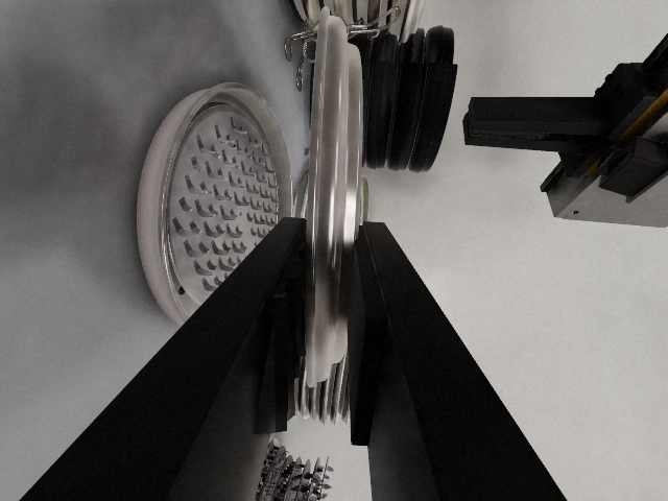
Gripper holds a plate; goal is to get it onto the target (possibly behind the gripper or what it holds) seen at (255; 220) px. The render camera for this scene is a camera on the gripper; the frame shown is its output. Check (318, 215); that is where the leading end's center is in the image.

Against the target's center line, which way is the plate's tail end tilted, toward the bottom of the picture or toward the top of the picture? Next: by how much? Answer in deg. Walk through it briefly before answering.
Leading end at (318, 215)
10 mm back along its center line: (338, 216)
If it were straight, that would be at (338, 217)
The difference has a component of 1.2 px toward the top of the picture
At about 2.04 px/mm, that's 1.2 / 2.04 = 0.6 mm
Its tail end leans asin(0.6 / 10) = 3° that way, so its leading end points toward the bottom of the picture
Answer: up, 3°
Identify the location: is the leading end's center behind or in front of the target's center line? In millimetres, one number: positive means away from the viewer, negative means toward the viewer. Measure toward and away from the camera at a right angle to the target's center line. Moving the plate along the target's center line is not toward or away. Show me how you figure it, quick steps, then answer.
Leading end at (318, 215), target at (255, 220)
Gap along the axis ≈ 44.8 mm
Pushed straight on, it lands at (234, 206)
Its miss has a component of 22.0 px toward the viewer
Scale that way ≈ 0.86 px/mm
Offset = 22.0 / 0.86 = 25.6 mm
Answer: -25.6
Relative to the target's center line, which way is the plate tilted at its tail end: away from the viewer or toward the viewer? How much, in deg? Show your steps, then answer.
If it were straight, the plate would be seen about 77° from end-on
It's seen about 88° from end-on
Its tail end leans 88 - 77 = 11° away from the viewer, so its leading end points toward the viewer
Answer: away, 11°
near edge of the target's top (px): (161, 215)
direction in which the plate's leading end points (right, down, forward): [-1.00, -0.04, -0.03]
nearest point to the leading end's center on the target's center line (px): (326, 228)
